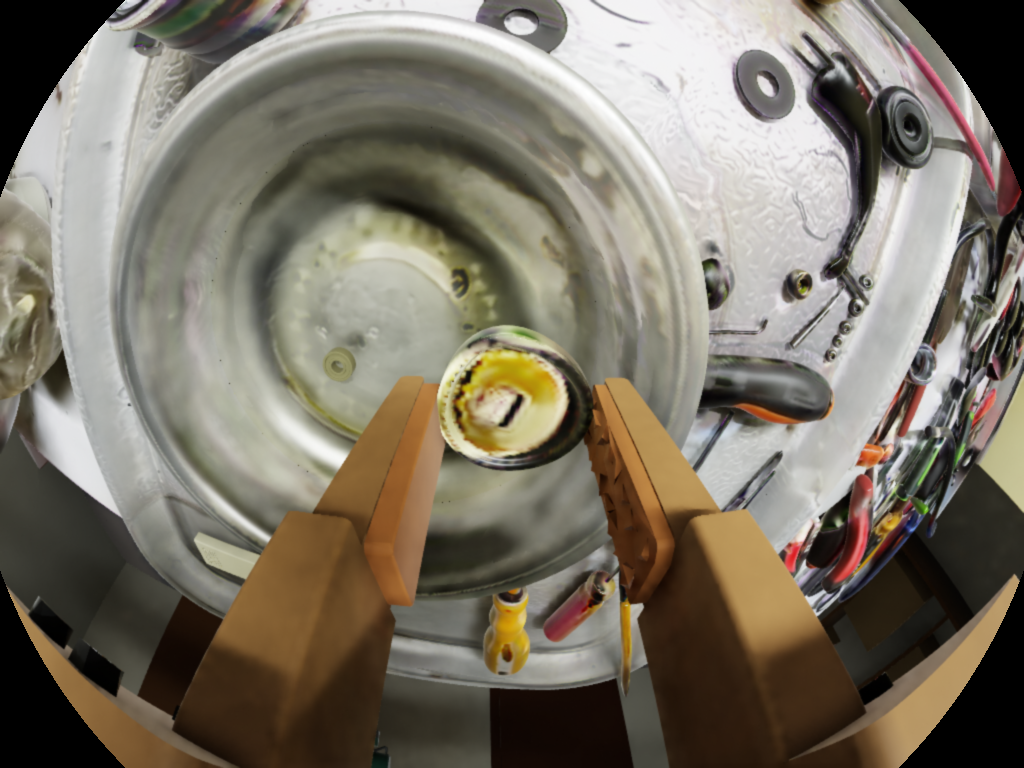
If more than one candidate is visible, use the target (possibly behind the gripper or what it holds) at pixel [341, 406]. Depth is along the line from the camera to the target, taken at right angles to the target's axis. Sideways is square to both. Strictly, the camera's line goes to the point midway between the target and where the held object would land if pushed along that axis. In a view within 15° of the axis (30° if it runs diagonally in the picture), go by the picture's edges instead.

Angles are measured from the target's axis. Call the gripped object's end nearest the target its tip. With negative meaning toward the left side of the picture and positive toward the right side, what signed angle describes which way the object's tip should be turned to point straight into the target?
+2°
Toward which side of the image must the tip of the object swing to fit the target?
Right
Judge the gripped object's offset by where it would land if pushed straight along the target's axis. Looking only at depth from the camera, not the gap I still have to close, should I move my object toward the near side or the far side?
Toward the far side.
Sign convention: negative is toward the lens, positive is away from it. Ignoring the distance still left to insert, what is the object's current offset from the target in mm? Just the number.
-16
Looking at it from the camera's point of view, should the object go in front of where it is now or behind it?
behind
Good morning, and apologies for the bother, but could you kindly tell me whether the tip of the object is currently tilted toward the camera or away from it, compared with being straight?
Toward
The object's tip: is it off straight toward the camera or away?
Toward, by 8°.
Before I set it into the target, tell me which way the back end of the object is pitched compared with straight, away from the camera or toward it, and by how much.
Away from the camera by 8°
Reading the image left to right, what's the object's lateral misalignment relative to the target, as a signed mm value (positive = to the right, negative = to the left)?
+28 mm
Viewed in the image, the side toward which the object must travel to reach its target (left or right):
Left
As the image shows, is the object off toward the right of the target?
Yes
